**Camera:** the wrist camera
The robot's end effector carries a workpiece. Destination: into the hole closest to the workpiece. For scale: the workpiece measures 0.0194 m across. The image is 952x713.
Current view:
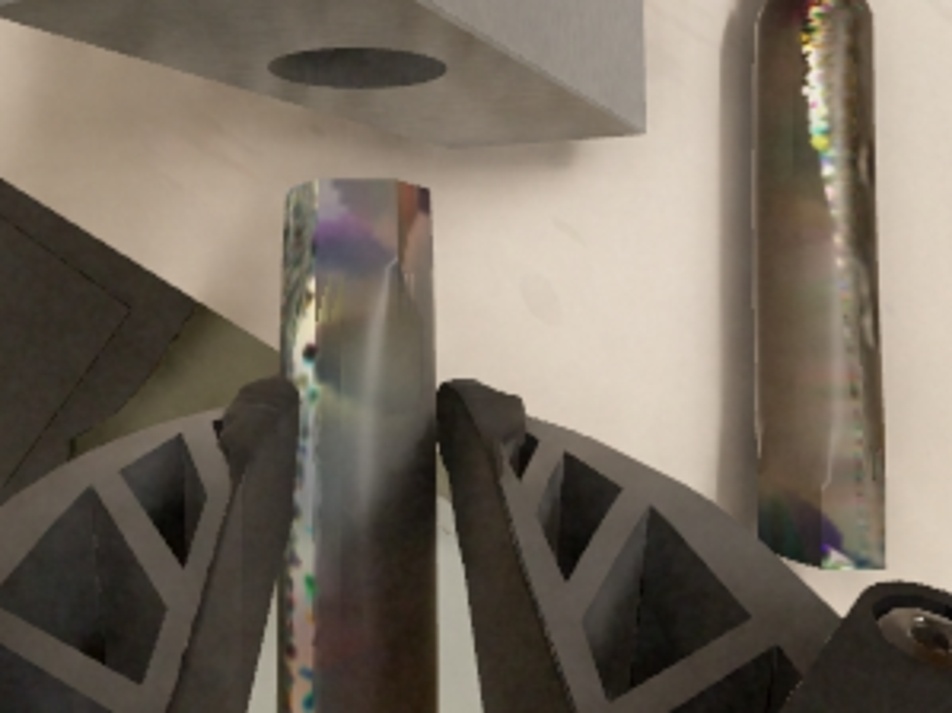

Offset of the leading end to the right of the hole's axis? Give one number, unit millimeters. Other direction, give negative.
0.1

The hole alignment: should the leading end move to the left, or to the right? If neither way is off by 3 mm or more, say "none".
none

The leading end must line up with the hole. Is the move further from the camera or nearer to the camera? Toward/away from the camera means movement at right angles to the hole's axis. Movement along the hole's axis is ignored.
Nearer

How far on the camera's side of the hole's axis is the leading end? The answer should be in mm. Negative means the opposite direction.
-5.6

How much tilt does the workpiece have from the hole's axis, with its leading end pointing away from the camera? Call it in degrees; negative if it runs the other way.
2.7

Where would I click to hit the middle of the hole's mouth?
(357, 70)

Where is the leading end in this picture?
(358, 188)

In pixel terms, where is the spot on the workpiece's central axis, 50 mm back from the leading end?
(358, 604)

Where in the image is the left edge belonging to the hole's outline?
(267, 69)

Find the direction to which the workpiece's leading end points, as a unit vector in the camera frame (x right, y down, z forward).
[-0.01, -0.99, 0.13]

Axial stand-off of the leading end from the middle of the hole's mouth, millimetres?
13.9 mm

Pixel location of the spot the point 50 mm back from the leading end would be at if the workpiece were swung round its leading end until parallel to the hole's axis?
(356, 597)

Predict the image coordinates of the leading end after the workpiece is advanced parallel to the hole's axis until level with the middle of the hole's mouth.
(358, 80)

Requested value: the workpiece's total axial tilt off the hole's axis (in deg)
2.7°
